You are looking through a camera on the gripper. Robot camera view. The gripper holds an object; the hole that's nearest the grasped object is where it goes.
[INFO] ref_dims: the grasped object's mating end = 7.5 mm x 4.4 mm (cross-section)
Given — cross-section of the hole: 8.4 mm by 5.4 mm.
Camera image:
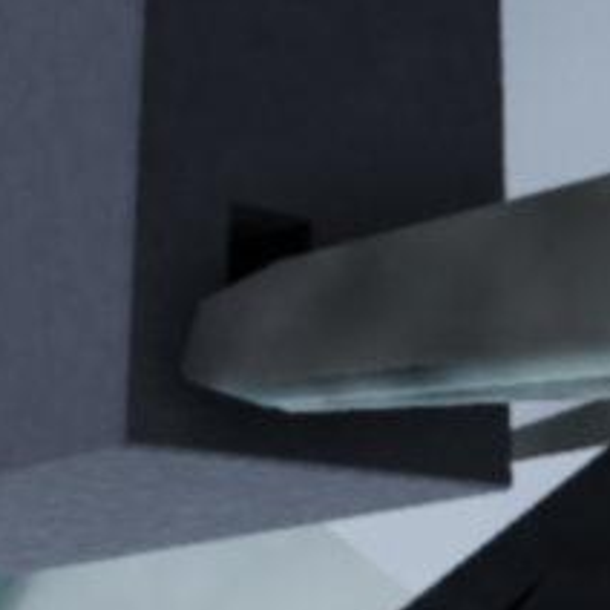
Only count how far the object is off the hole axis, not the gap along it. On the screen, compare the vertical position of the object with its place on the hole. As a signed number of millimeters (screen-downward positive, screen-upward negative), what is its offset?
+1.9 mm
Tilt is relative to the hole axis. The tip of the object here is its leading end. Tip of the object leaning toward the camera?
No
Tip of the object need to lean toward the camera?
Yes
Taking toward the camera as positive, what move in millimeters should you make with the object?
-5.8 mm
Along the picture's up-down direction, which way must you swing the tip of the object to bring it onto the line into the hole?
Downward
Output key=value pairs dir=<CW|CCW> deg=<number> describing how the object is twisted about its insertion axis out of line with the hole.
dir=CW deg=13.3
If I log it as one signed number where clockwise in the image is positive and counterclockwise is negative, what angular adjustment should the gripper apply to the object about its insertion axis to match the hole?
-13.3°
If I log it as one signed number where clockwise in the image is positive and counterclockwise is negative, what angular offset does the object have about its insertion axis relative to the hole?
13.3°
